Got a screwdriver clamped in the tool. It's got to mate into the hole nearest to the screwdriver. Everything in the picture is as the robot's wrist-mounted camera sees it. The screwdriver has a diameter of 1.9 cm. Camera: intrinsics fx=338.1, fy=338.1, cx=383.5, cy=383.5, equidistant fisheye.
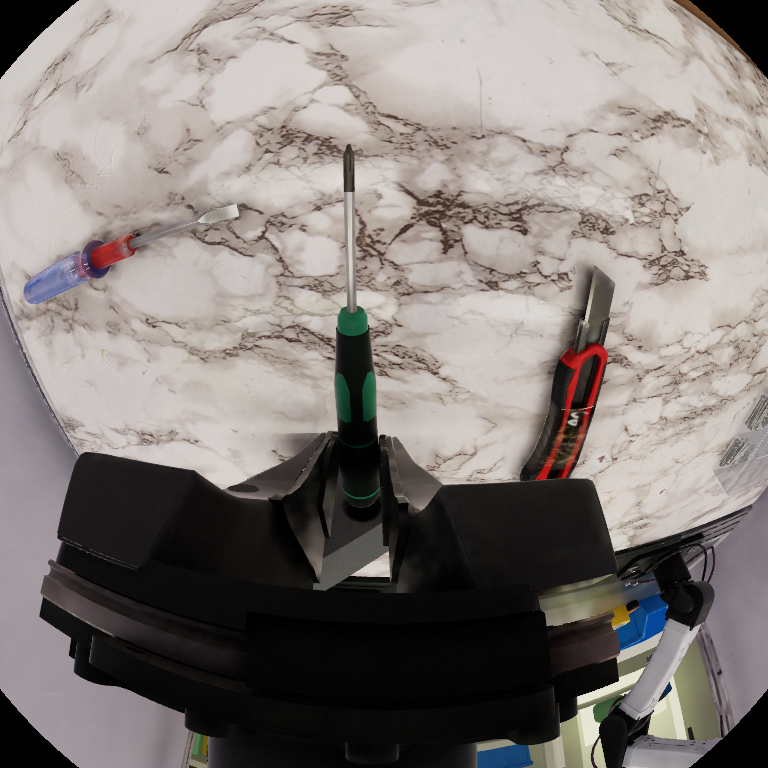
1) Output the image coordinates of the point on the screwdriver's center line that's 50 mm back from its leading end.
x=357, y=429
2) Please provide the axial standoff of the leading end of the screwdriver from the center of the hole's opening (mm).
12 mm
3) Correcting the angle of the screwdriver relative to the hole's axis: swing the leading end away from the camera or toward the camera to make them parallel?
toward
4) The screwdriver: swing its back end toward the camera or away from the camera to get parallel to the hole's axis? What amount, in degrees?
away, 5°
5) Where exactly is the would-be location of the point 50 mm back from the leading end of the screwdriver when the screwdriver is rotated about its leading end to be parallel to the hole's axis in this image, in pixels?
x=356, y=421
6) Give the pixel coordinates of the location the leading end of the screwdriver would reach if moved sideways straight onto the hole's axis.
x=361, y=492
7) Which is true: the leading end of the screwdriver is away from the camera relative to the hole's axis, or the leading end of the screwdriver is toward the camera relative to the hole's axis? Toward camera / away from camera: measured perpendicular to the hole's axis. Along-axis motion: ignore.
toward
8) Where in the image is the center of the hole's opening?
x=362, y=505
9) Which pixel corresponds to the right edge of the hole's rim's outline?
x=381, y=504
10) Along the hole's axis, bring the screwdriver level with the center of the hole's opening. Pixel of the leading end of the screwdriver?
x=362, y=508
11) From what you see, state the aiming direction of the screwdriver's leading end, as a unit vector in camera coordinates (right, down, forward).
[-0.02, 0.77, 0.64]
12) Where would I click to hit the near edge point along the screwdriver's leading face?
x=362, y=508
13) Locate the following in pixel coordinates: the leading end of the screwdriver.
x=361, y=494
